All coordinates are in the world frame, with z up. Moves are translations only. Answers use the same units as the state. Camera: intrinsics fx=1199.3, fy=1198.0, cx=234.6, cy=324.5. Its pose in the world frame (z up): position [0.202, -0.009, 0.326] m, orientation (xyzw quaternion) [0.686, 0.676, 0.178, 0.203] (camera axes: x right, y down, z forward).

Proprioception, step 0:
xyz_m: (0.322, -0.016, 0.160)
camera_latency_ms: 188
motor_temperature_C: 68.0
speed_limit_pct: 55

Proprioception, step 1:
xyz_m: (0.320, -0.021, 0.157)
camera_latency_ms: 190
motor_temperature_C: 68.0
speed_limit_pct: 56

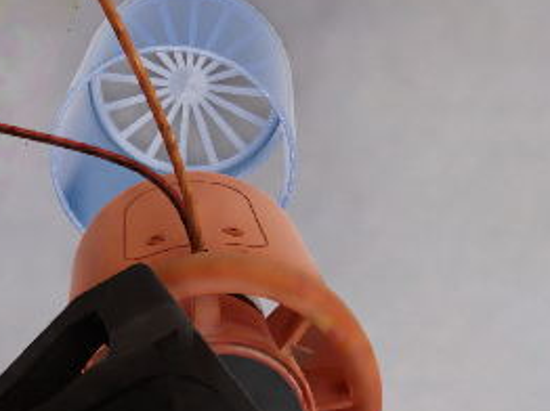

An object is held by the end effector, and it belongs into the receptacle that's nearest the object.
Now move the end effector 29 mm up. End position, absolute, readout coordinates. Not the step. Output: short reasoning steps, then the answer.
Now at (0.320, -0.021, 0.157)
Move by (0.000, 0.000, 0.029)
x: 0.320 + 0.000 = 0.320
y: -0.021 + 0.000 = -0.021
z: 0.157 + 0.029 = 0.186
=> (0.320, -0.021, 0.186)
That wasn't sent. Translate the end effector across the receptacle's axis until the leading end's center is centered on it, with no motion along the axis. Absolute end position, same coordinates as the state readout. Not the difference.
(0.307, -0.026, 0.157)
